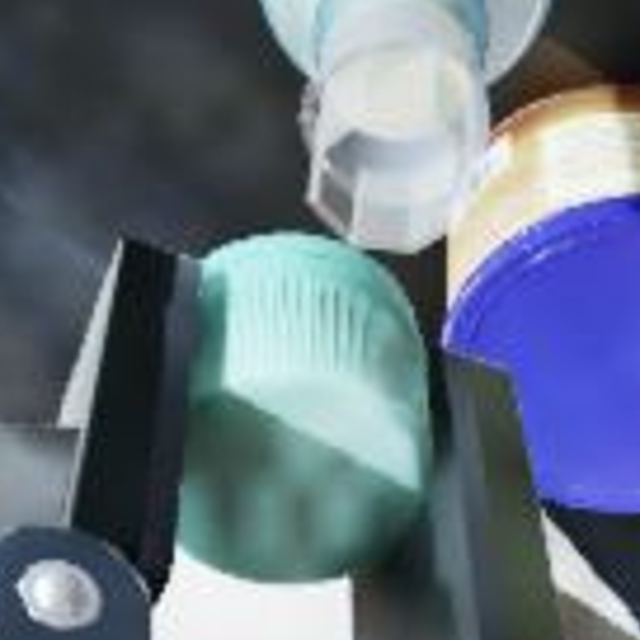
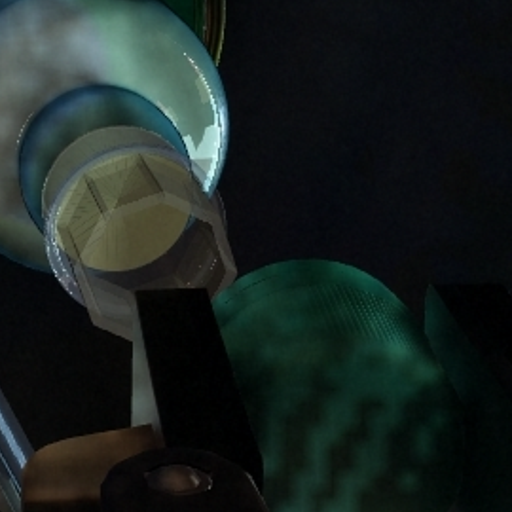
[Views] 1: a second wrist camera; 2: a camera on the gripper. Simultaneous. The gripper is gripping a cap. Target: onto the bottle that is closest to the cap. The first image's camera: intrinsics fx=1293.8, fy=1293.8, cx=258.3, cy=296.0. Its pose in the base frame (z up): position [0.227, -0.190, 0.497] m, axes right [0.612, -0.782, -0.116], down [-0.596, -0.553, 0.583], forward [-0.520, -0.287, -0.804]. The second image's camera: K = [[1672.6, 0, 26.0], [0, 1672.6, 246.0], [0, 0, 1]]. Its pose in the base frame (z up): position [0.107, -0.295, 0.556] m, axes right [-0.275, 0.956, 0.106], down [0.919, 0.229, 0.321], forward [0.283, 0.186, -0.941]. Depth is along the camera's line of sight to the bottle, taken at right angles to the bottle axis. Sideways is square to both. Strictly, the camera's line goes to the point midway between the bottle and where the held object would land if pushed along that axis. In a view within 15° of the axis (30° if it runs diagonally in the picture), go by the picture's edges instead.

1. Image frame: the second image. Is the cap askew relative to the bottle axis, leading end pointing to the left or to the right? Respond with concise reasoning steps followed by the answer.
Leading end at (300, 367)
20 mm back along its center line: (338, 458)
If it were straight, that would be at (355, 450)
The difference has a component of 19.0 px to the left
At about 10.65 px/mm, that's 19.0 / 10.65 = 1.8 mm
Its tail end leans asin(1.8 / 20) = 5° that way, so its leading end points to the right
Answer: Right

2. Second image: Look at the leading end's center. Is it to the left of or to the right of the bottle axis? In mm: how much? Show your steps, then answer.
Leading end at (300, 367), bottle at (155, 271)
Gap along the axis ≈ 34.9 mm
Pushed straight on, it lands at (227, 259)
Its miss has a component of 67.8 px to the right
Scale that way ≈ 8.03 px/mm
Offset = 67.8 / 8.03 = 8.4 mm
Answer: Right, 8.4 mm
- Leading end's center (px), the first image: (288, 340)
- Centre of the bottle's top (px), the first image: (390, 183)
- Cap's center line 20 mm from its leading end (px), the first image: (286, 483)
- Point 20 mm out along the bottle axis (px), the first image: (384, 278)
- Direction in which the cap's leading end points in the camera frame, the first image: [0.03, -0.58, 0.81]
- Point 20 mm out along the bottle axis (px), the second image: (187, 330)
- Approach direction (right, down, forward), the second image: [-0.11, -0.32, 0.94]
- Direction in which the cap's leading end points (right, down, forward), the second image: [-0.03, -0.36, 0.93]
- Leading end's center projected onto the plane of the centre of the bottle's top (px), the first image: (317, 162)
